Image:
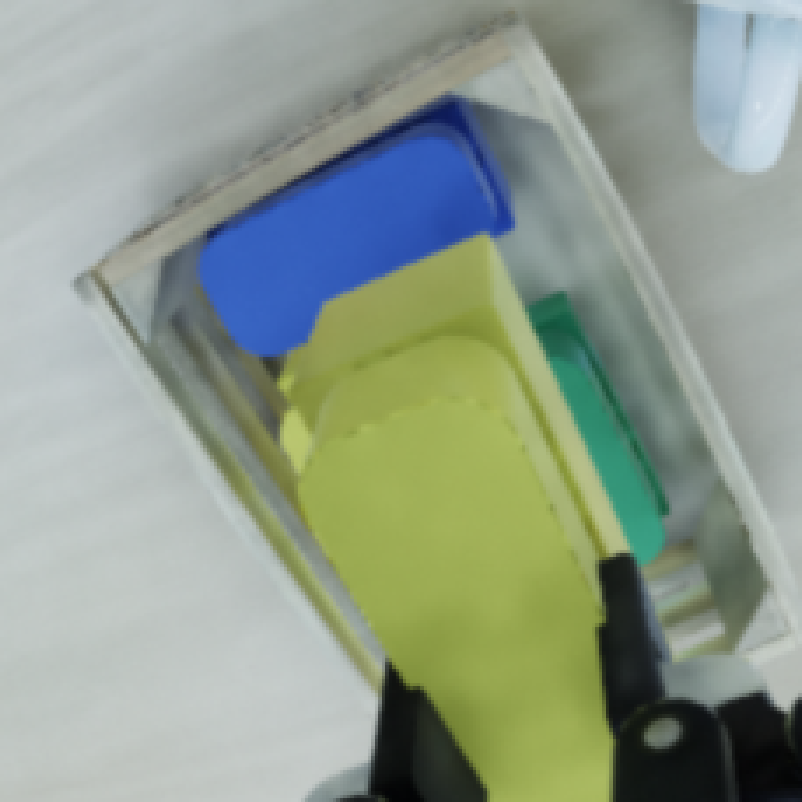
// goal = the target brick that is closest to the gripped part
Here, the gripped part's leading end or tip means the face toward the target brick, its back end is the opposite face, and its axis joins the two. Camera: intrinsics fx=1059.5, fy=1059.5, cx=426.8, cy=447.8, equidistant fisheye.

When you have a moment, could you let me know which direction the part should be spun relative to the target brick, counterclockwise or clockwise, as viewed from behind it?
Counterclockwise

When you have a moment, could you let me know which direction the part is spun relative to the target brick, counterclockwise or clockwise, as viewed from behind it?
Clockwise

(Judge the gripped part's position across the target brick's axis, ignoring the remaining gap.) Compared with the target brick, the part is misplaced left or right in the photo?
Left

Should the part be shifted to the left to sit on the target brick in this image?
No

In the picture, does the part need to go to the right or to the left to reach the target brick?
It needs to go to the right.

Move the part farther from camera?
Yes

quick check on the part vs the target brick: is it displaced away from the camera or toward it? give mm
toward the camera, 24.2 mm
